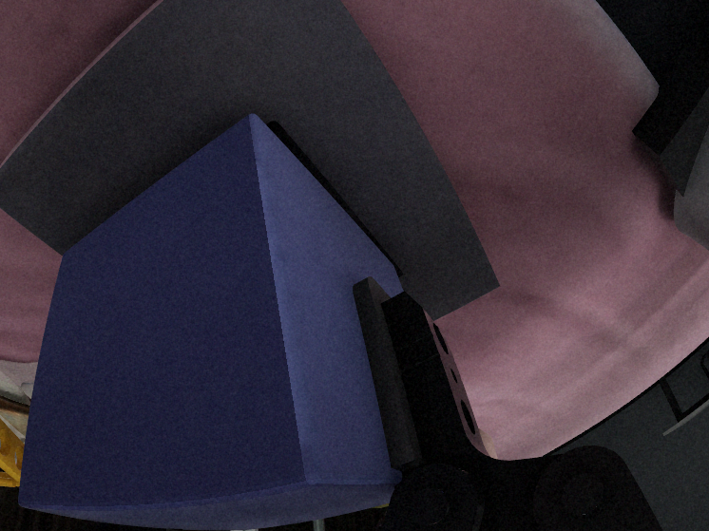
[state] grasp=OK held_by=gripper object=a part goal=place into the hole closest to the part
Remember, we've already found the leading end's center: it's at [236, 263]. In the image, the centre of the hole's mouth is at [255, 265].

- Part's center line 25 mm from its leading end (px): [243, 343]
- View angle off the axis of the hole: 48 degrees

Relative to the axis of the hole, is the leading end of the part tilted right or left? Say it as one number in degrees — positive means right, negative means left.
-4

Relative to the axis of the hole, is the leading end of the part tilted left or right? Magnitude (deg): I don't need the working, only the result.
4 degrees left

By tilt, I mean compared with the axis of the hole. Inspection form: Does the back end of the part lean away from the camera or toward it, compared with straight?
The back end leans 3° away from the camera.

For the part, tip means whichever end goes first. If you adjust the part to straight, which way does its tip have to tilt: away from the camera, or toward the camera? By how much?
Away from the camera, 3 degrees

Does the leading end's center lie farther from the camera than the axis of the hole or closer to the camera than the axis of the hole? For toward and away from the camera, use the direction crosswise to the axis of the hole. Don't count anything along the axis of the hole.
Closer

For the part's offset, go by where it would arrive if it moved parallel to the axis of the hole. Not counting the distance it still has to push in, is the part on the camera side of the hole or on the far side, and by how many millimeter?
On the camera side, 7.8 mm.

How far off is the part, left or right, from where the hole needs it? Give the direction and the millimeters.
5.3 mm left

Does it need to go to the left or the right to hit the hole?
right

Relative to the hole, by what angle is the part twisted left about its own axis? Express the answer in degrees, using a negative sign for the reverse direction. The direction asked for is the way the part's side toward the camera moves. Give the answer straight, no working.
0
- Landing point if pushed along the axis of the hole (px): [236, 247]
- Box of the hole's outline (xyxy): [91, 118, 404, 349]
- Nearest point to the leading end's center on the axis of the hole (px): [255, 281]
